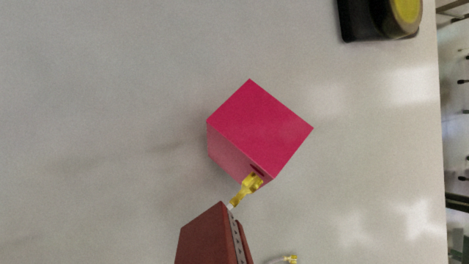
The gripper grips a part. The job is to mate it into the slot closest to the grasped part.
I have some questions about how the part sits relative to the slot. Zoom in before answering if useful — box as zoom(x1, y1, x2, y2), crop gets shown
zoom(210, 130, 310, 230)
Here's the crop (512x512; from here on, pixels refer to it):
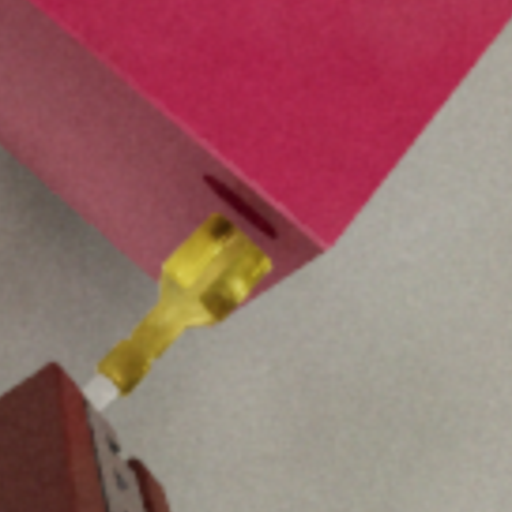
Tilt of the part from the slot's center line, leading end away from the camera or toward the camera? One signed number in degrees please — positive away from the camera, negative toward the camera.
9
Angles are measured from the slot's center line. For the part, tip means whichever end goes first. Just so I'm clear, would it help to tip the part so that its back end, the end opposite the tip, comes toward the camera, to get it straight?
No
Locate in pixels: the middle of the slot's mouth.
[240, 206]
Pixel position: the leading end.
[245, 234]
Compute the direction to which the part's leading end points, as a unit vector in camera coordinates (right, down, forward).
[0.64, -0.60, 0.48]
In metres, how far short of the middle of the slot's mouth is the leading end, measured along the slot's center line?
0.002 m
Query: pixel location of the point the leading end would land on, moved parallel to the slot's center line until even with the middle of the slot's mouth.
[257, 221]
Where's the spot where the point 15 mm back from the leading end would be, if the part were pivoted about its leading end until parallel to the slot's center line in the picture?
[138, 365]
